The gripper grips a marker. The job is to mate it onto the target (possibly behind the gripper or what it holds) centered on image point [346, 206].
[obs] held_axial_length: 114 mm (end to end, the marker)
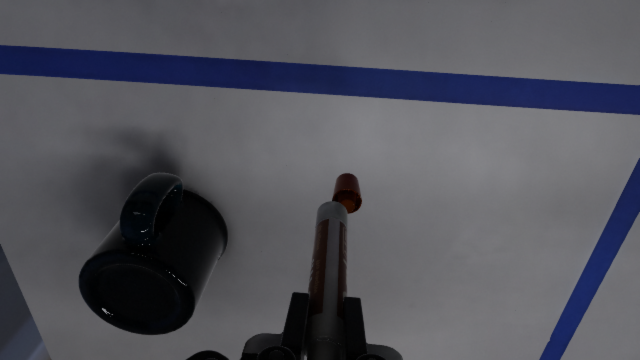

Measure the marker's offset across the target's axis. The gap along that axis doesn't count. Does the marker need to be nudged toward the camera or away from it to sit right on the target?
Away from it

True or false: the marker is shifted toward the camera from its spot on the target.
True

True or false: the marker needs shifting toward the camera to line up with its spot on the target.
False

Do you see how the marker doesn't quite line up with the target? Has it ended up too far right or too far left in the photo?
It's ended up too far left.
